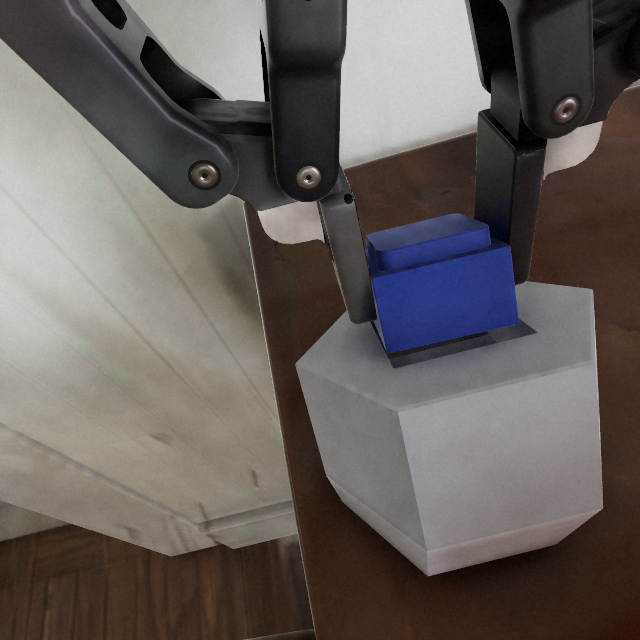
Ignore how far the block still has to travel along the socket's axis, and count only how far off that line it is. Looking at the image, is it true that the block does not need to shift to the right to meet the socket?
No
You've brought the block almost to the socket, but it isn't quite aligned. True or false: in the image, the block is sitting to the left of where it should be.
True
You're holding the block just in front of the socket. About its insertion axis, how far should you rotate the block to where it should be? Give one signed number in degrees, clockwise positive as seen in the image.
-2.0°
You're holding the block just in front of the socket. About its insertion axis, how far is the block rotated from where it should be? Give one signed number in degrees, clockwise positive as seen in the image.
+2.0°
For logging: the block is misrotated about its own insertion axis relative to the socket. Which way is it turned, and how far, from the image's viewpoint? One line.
clockwise 2.0 degrees
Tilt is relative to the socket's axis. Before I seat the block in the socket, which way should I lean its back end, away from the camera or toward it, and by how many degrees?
Toward the camera, by 1.6 degrees.
